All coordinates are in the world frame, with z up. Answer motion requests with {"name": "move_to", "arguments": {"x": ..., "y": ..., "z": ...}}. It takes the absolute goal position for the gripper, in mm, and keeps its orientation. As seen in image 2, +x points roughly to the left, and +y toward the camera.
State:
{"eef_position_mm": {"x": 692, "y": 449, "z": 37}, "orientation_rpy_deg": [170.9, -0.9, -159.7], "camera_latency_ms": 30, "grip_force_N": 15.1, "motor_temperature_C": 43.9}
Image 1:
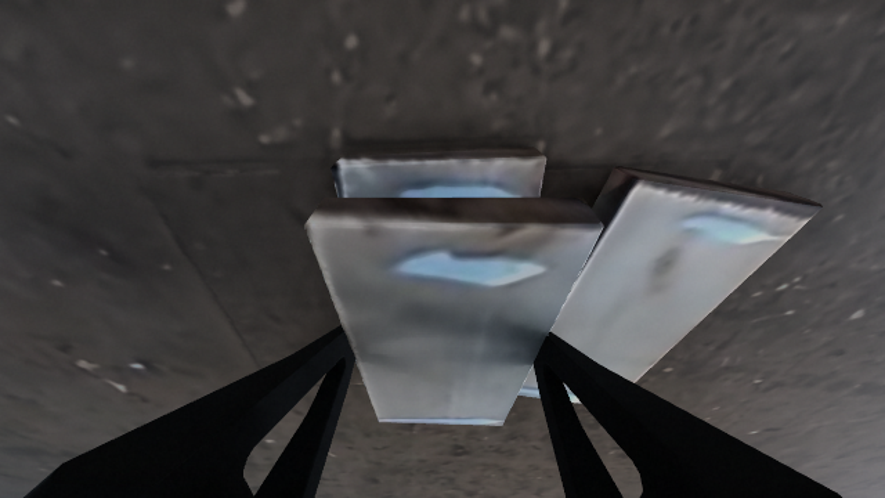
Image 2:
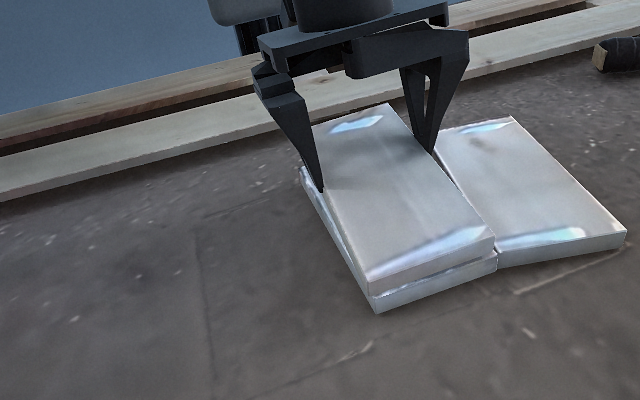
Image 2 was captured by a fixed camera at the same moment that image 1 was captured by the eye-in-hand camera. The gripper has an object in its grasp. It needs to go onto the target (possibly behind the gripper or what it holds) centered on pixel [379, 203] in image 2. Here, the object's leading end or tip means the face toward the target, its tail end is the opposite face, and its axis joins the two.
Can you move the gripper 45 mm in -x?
{"name": "move_to", "arguments": {"x": 647, "y": 449, "z": 37}}
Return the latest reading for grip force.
15.1 N
